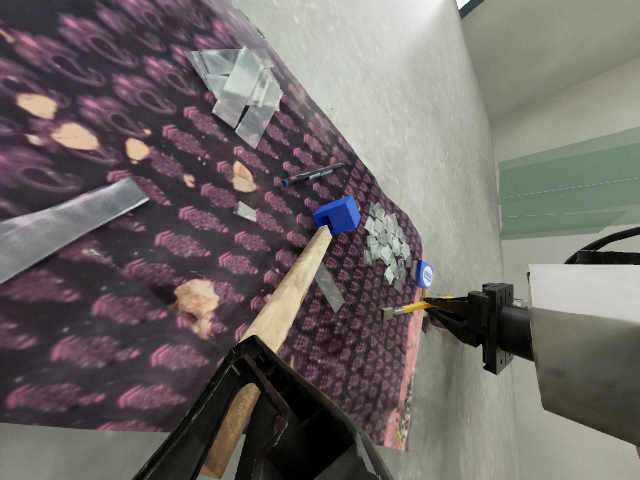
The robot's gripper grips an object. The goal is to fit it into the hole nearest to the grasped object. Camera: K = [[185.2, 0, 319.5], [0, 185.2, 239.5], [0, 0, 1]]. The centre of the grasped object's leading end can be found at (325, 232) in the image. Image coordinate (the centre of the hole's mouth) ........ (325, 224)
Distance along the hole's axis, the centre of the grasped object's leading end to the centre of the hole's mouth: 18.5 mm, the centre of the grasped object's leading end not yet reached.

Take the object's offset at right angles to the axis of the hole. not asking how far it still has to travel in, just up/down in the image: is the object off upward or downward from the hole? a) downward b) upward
a

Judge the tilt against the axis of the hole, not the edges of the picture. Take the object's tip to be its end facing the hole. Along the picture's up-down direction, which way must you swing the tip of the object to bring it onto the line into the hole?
Upward

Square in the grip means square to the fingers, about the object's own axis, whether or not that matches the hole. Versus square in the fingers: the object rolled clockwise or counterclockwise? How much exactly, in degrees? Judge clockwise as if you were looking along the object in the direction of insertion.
clockwise, 3.6°

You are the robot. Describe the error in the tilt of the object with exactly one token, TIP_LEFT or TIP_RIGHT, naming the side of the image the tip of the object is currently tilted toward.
TIP_LEFT

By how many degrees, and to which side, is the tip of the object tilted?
5.6° to the left

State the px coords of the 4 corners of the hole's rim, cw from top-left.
(317, 218), (327, 215), (334, 230), (324, 233)

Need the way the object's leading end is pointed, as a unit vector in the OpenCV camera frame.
[0.23, -0.39, 0.89]

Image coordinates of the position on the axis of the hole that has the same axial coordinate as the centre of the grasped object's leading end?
(321, 229)

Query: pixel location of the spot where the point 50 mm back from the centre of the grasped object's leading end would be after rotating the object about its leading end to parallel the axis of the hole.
(312, 251)

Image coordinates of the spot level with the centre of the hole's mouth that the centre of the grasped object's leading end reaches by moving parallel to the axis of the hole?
(329, 226)
